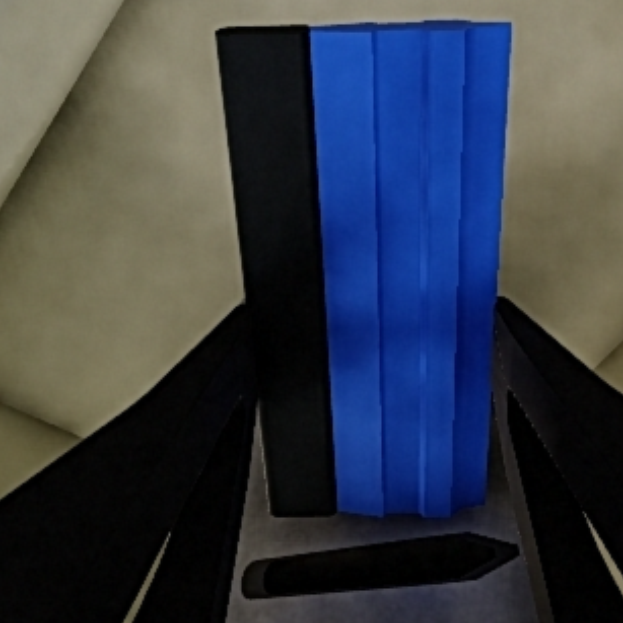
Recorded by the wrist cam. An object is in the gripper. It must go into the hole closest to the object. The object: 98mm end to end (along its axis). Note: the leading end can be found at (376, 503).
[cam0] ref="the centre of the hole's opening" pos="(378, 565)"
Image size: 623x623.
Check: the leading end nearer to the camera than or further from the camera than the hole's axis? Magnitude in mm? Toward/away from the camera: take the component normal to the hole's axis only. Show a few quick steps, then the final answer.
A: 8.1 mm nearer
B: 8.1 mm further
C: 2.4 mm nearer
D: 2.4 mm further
Leading end at (376, 503), hole at (378, 565)
Gap along the axis ≈ 4.0 mm
Pushed straight in, it lands at (379, 517)
Its miss has a component of 45.2 px further from the camera
Scale that way ≈ 5.61 px/mm
Offset = 45.2 / 5.61 = 8.1 mm
Answer: B
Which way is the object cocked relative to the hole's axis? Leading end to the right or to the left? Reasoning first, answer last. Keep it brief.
Leading end at (376, 503)
50 mm back along its center line: (370, 298)
If it were straight, that would be at (329, 302)
The difference has a component of 40.3 px to the right
At about 5.92 px/mm, that's 40.3 / 5.92 = 6.8 mm
Its tail end leans asin(6.8 / 50) = 8° that way, so its leading end points to the left
Answer: left
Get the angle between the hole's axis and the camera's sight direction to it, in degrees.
31°
